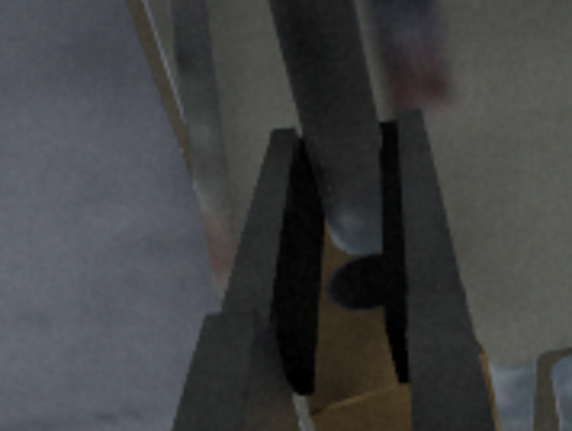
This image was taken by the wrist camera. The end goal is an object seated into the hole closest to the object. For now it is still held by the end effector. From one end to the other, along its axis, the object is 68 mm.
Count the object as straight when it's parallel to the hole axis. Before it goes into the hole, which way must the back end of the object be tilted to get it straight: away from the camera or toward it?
The back end must be tilted 5° away from the camera.
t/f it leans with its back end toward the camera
true
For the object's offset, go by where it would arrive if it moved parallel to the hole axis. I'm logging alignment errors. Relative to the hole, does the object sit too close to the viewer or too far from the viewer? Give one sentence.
It sits too close to the viewer.
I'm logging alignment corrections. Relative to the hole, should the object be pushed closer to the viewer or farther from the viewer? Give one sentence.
It should be pushed farther from the viewer.
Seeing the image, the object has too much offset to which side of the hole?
The right
